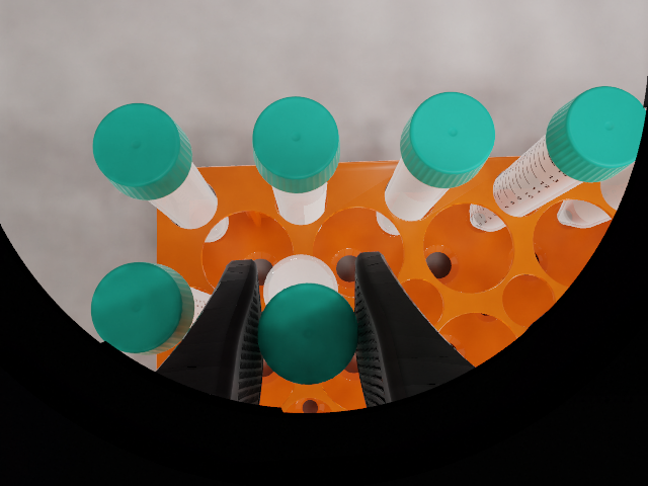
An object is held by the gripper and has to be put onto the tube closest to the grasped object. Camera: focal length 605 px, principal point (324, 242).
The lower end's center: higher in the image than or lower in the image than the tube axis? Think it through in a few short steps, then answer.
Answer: Lower end at (308, 332), tube at (300, 291)
Gap along the axis ≈ 2.7 mm
Pushed straight on, it lands at (308, 333)
Its miss has a component of 41.6 px toward the bottom of the picture
Scale that way ≈ 4.59 px/mm
Offset = 41.6 / 4.59 = 9.1 mm
Final answer: lower
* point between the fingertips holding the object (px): (306, 285)
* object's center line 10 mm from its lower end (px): (307, 333)
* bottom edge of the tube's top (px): (300, 329)
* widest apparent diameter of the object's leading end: 101 px
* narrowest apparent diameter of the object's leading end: 99 px
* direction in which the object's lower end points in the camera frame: [-0.01, 0.14, 0.99]
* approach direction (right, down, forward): [-0.02, 0.15, 0.99]
